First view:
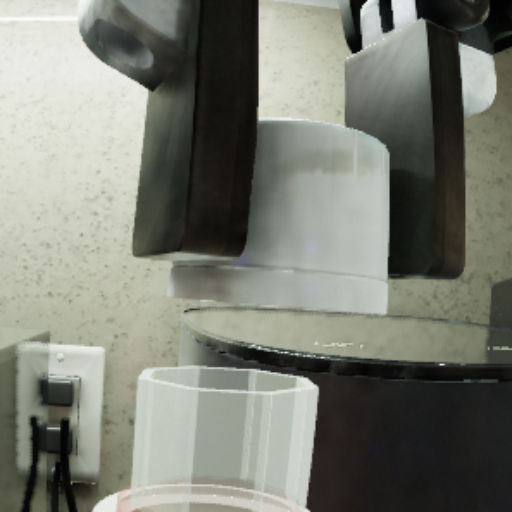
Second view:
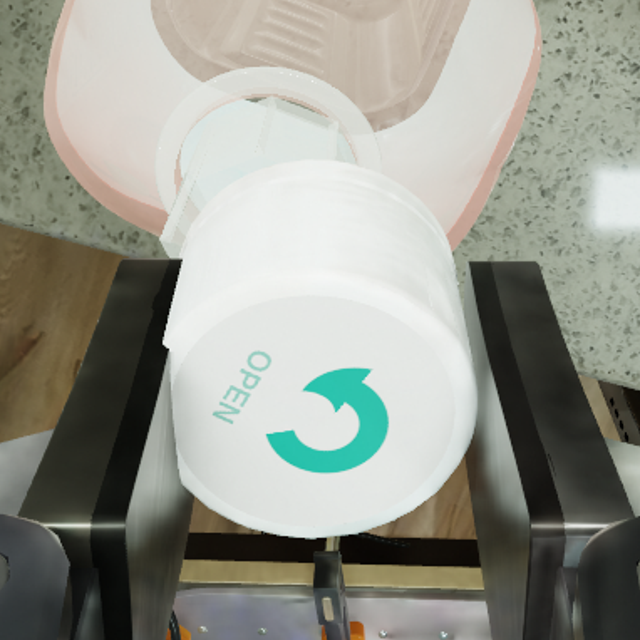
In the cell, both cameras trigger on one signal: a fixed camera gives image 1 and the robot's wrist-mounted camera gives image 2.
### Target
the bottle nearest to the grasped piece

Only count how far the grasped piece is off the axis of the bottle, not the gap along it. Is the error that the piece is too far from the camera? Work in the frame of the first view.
Yes
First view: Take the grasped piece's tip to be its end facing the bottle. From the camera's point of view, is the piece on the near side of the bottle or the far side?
The far side.
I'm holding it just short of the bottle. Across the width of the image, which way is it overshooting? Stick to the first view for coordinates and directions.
To the right.
